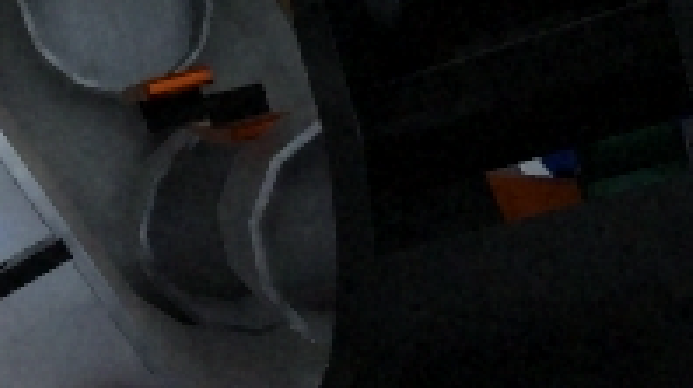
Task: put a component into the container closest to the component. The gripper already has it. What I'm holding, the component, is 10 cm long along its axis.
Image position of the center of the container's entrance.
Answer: x=255, y=228
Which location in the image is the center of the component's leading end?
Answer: x=327, y=215
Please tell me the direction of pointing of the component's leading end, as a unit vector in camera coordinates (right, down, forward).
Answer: [-0.45, -0.09, 0.89]
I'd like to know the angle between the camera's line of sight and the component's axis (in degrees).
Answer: 15
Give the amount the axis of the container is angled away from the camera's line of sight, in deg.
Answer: 13
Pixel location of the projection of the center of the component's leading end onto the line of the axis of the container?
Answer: x=305, y=255
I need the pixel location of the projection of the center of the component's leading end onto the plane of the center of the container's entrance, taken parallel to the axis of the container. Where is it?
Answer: x=273, y=196
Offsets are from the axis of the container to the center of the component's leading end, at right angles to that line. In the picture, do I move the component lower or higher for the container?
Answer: Move it lower in the picture.
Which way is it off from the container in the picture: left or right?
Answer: Right
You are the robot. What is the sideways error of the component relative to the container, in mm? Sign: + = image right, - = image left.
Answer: +5 mm
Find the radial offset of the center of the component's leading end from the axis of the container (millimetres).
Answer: 10
